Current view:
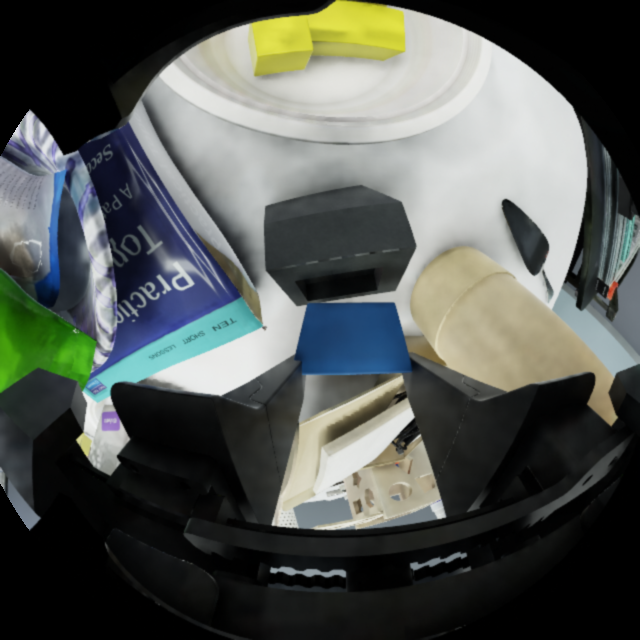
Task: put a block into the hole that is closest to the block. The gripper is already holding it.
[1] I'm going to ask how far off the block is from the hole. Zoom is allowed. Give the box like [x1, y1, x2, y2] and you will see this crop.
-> [260, 250, 470, 460]
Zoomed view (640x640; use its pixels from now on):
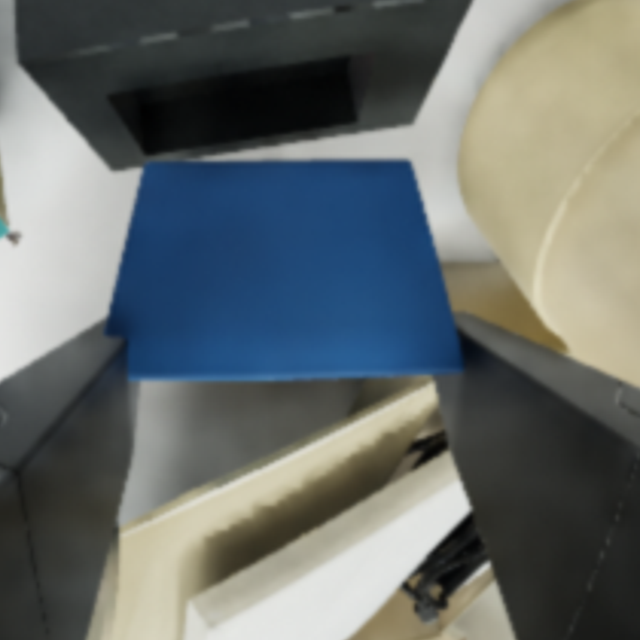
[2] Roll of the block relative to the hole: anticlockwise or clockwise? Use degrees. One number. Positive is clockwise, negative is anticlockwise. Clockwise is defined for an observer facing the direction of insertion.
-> 4
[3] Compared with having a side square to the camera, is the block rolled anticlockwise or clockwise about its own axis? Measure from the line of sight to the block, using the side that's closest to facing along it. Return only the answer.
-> Clockwise
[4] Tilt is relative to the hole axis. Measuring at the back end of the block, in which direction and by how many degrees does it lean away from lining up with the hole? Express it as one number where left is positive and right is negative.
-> +8°
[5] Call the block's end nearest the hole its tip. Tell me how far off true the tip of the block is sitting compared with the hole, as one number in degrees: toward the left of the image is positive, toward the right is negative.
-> -8°
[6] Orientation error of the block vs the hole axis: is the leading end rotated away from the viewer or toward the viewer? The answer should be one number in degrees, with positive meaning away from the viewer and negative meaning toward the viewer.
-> -4
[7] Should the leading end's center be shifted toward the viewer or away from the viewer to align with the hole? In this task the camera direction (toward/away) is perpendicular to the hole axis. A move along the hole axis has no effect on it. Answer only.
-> Away
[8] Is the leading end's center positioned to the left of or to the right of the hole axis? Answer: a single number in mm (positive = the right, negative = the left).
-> 2.1
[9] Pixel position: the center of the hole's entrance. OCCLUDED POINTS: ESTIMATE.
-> [246, 109]
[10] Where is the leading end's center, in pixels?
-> [271, 181]
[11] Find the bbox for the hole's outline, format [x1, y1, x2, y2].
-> [105, 51, 376, 156]
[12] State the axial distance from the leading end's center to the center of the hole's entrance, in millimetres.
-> 16.1 mm
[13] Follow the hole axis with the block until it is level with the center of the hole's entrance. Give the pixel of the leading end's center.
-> [255, 84]
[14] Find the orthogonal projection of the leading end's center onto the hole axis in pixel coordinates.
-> [261, 199]
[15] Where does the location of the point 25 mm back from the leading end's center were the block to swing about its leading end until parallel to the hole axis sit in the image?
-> [296, 344]
